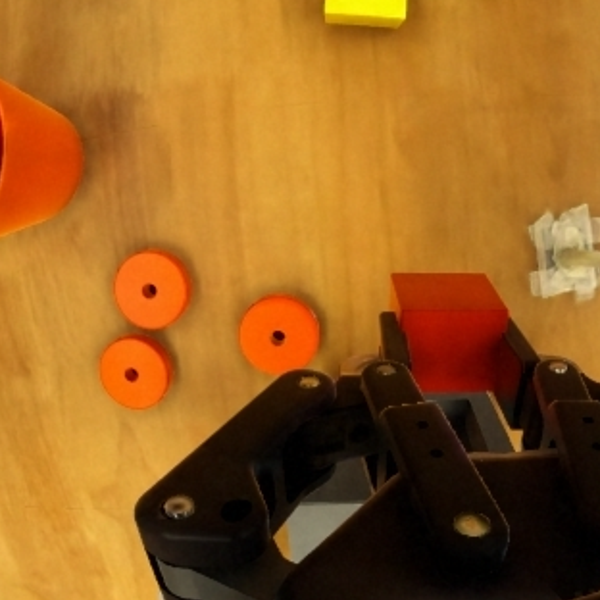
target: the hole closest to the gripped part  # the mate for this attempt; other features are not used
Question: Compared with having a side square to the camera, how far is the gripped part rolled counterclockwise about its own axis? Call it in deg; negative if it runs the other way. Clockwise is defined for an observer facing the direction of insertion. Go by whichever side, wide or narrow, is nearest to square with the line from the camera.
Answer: +12

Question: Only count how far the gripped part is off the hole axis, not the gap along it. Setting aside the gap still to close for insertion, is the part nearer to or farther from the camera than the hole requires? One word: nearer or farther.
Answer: nearer

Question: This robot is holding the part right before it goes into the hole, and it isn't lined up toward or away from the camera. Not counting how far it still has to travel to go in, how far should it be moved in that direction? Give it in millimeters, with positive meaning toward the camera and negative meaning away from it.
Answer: -10.3 mm

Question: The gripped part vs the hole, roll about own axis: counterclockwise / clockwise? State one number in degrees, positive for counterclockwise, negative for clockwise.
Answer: -2

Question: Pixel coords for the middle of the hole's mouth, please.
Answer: (434, 426)

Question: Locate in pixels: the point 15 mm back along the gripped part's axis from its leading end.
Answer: (444, 327)

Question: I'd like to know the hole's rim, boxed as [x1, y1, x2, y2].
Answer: [383, 398, 490, 458]

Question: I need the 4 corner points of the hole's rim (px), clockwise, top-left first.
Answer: (383, 402), (468, 398), (490, 452), (393, 458)

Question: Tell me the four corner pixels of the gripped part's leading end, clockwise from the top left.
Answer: (387, 345), (478, 344), (500, 392), (395, 394)

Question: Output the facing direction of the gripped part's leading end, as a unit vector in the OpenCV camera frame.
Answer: [0.01, 0.91, 0.42]

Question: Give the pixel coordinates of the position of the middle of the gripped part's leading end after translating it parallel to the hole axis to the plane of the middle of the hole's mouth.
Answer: (432, 442)

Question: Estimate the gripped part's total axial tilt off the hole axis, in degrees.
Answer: 0°
